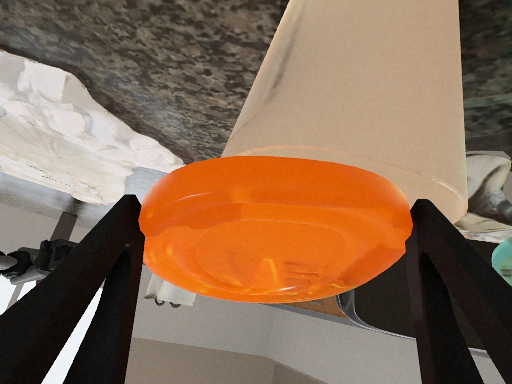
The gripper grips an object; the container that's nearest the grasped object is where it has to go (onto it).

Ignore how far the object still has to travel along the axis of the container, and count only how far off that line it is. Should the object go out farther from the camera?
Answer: No
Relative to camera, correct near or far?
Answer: Near
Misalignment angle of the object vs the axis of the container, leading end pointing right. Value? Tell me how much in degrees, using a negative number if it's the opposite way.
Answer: -11
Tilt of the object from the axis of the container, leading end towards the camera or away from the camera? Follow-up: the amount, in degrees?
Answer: 11° away
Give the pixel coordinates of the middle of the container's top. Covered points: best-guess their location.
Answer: (313, 212)
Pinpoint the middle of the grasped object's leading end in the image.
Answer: (262, 246)
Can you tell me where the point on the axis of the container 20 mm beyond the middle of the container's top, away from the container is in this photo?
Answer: (304, 258)
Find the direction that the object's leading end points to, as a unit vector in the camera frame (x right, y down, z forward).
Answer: [0.04, -0.86, 0.50]
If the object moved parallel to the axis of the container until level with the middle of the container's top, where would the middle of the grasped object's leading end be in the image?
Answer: (271, 206)
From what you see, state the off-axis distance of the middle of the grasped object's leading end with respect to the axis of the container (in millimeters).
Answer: 18.7
